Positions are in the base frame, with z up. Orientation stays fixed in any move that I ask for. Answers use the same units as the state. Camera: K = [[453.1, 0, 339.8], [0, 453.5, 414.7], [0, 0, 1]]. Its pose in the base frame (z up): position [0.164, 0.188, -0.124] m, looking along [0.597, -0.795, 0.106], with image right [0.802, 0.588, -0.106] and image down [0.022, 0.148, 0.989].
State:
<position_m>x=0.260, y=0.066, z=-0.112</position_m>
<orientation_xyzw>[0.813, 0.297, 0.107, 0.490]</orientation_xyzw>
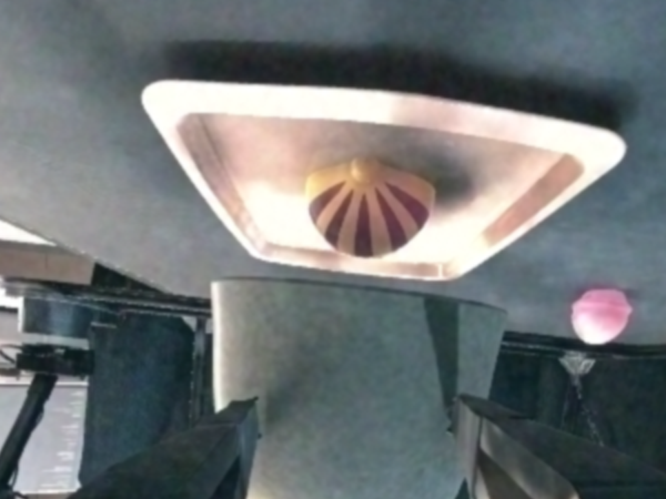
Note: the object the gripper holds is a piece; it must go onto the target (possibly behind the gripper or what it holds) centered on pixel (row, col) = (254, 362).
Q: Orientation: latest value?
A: [0.813, 0.297, 0.107, 0.490]
